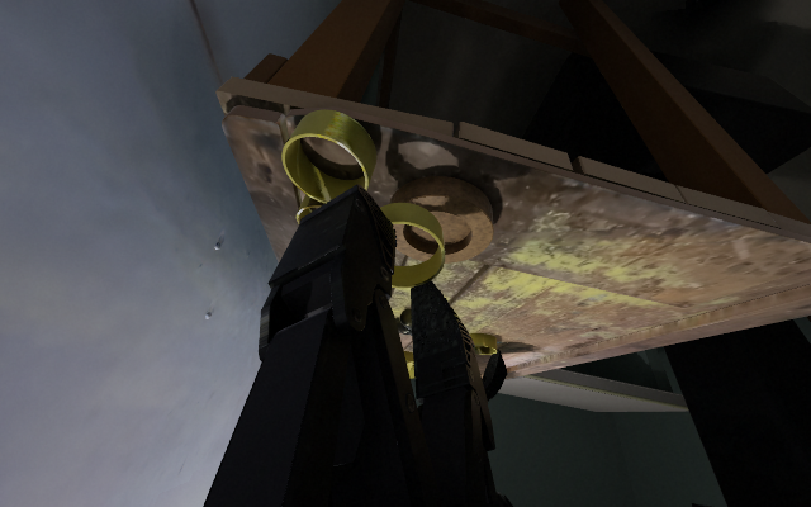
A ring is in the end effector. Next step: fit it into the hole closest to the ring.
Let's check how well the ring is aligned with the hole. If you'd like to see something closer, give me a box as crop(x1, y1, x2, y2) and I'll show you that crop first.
crop(290, 50, 560, 320)
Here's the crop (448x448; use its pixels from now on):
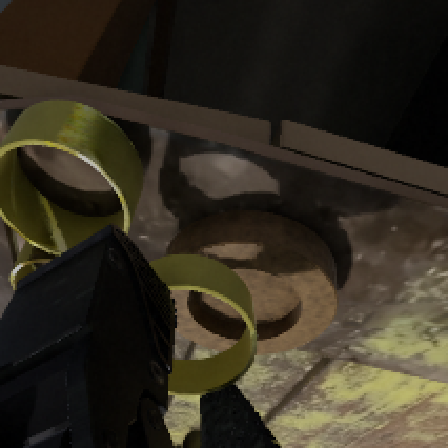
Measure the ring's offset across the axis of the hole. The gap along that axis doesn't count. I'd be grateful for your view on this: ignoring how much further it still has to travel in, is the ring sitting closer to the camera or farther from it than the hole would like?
closer
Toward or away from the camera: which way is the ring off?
Toward the camera
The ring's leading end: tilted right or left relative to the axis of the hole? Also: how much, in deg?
Left, 4°
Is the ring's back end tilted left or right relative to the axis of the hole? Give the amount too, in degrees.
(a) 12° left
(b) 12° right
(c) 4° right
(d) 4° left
c
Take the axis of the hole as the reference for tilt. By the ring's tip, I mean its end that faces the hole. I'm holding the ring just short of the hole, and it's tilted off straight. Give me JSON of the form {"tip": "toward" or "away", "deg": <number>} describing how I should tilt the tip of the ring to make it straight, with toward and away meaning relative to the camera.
{"tip": "toward", "deg": 17}
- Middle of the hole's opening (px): (243, 308)
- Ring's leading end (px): (188, 313)
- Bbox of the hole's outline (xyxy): [187, 269, 301, 340]
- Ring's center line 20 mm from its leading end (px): (184, 346)
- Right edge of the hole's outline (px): (301, 315)
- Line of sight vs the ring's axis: 37°
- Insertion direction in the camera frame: [0.13, -0.83, 0.54]
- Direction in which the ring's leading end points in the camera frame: [0.05, -0.64, 0.77]
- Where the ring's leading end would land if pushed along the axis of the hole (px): (195, 270)
